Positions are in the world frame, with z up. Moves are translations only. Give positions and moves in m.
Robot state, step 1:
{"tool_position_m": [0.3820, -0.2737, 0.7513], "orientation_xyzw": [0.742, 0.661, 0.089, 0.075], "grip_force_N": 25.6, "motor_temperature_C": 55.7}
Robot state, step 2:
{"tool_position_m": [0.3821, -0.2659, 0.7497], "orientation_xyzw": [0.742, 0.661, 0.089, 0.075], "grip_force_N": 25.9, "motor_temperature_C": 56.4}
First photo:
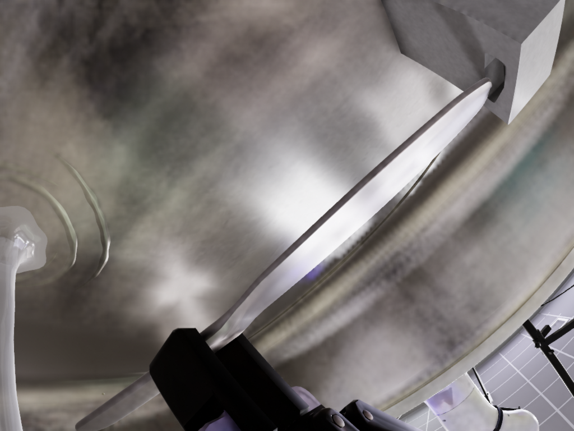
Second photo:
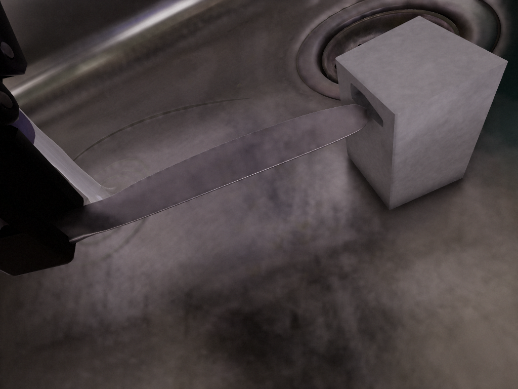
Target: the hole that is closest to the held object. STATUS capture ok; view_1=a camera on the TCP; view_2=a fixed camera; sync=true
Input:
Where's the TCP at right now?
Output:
[0.3821, -0.2659, 0.7497]
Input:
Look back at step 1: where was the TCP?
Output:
[0.3820, -0.2737, 0.7513]
